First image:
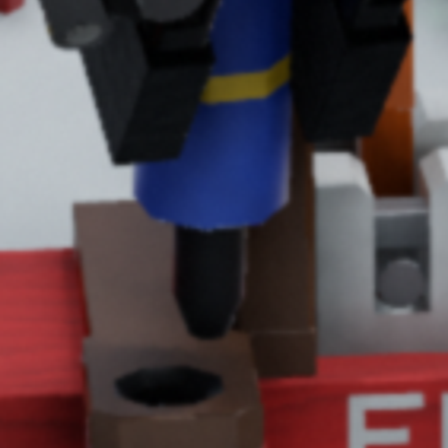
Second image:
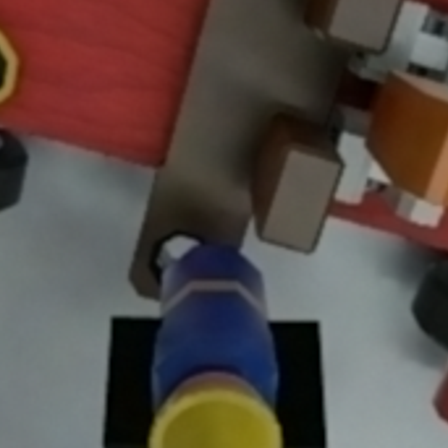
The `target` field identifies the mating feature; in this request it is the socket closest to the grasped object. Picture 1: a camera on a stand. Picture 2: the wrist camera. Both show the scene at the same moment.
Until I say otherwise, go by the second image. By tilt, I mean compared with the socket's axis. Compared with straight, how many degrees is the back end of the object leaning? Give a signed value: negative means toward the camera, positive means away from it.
+3°

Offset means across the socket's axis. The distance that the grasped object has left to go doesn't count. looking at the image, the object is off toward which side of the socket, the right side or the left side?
the right side

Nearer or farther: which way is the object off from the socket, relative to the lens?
Nearer
